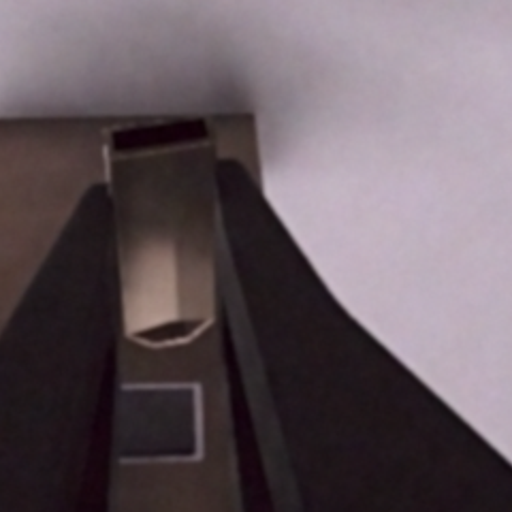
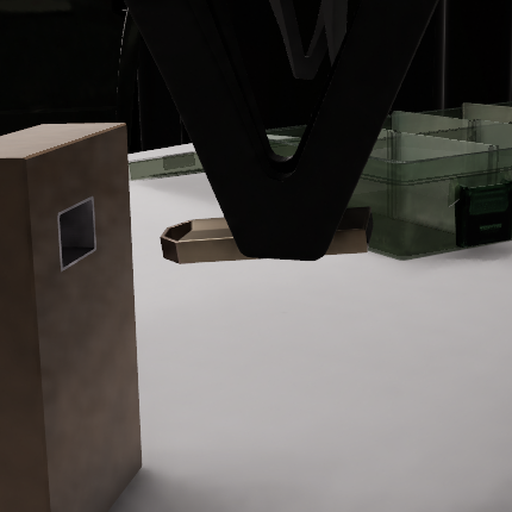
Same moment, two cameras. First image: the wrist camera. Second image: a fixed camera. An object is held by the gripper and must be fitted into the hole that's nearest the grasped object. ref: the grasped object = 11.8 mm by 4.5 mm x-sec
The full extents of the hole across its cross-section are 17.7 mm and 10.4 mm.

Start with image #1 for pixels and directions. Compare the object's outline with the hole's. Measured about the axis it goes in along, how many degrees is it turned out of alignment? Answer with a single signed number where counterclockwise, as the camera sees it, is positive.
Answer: +9 degrees
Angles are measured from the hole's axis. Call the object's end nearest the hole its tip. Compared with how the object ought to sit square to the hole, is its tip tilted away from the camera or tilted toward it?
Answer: Away from the camera
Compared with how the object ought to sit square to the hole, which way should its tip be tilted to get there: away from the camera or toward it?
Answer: Toward it
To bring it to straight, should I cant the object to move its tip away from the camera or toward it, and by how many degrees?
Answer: Tip toward the camera, 5°
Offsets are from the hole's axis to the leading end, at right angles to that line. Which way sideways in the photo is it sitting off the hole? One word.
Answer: right
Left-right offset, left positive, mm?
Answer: -5 mm
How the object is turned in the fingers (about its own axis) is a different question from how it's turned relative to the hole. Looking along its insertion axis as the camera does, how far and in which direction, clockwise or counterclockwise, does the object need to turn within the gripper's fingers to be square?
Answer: It needs to turn 8° clockwise in the fingers.
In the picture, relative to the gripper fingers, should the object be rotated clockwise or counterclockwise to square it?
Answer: It should be rotated clockwise.
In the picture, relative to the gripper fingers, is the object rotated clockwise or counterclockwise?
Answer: It's rotated counterclockwise.
